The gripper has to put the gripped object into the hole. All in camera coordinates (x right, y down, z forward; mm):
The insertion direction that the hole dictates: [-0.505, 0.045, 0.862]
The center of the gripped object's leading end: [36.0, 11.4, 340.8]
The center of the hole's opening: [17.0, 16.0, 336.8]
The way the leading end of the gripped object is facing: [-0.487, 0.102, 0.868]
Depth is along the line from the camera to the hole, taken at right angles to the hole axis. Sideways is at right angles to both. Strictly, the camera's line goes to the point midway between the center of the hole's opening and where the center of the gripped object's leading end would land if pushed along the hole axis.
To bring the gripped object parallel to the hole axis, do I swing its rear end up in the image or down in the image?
down

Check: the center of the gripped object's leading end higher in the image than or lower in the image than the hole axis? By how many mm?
4 mm higher

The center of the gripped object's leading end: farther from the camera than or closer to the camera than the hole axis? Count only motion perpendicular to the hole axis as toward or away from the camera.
farther

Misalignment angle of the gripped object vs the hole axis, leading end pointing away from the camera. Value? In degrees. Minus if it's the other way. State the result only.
+1.1
